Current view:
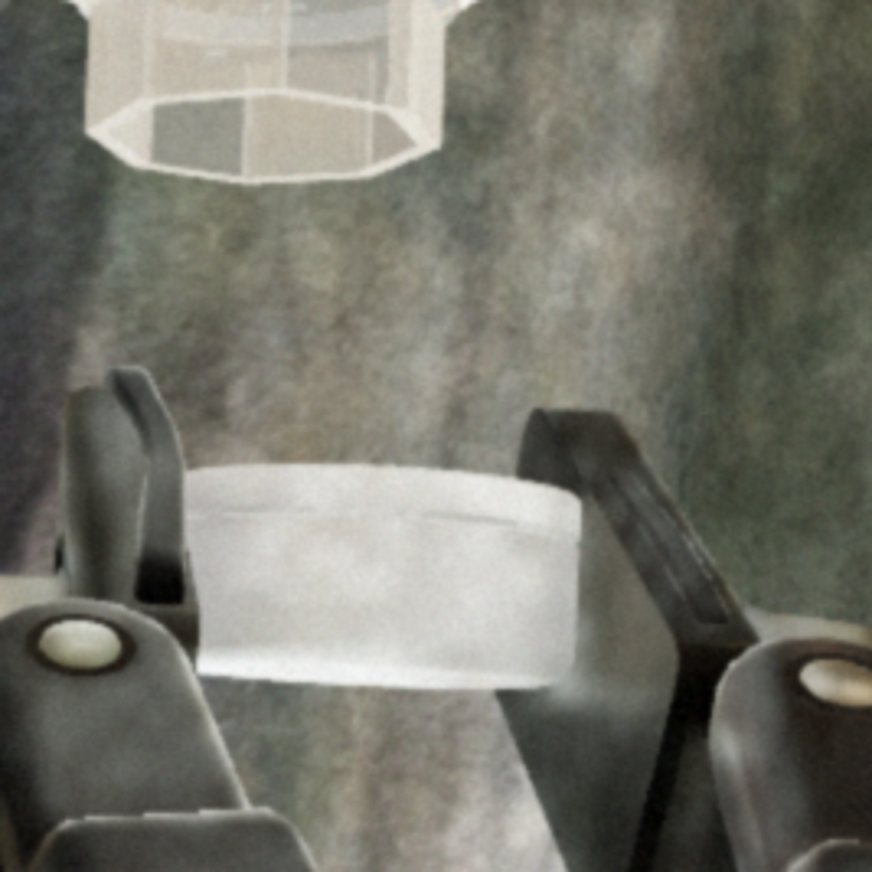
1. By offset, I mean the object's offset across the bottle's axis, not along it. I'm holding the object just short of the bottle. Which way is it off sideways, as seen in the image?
Right.

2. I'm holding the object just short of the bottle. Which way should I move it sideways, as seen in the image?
Left.

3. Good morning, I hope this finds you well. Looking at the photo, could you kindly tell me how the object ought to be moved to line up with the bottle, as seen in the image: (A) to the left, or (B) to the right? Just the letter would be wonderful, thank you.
A

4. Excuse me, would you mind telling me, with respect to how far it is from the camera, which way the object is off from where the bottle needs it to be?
Too far from the camera
